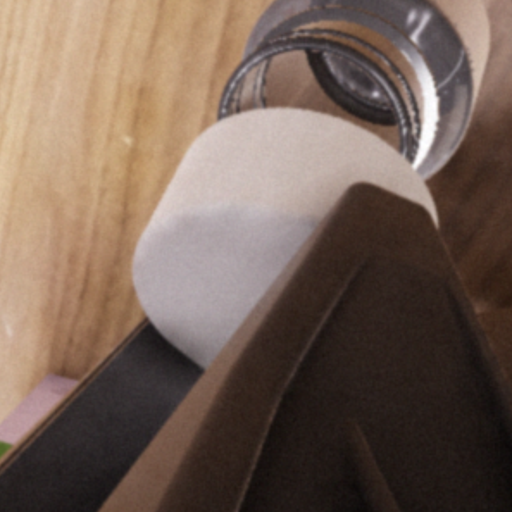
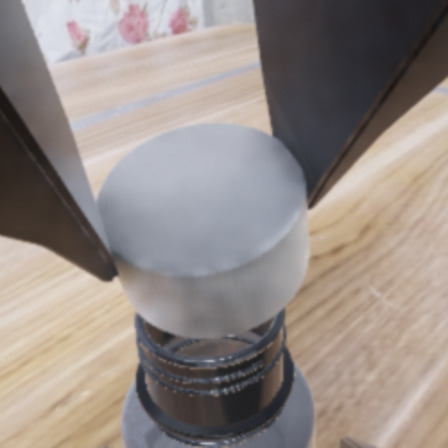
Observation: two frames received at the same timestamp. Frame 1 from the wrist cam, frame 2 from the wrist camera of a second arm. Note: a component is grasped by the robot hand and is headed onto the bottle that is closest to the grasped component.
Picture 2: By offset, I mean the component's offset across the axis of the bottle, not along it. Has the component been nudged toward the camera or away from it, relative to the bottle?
Toward it

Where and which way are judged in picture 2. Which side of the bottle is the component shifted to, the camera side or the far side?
The camera side, 6 mm.

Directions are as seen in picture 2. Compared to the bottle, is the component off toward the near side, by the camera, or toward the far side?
Toward the near side, 6 mm.

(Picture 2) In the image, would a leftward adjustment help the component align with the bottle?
Yes

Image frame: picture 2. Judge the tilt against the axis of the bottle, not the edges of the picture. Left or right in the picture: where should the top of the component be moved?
Right

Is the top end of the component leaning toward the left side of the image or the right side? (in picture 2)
Left side

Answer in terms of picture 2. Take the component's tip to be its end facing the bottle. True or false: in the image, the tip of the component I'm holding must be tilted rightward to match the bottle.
False

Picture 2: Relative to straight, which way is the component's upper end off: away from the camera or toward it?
Its upper end is off toward the camera.
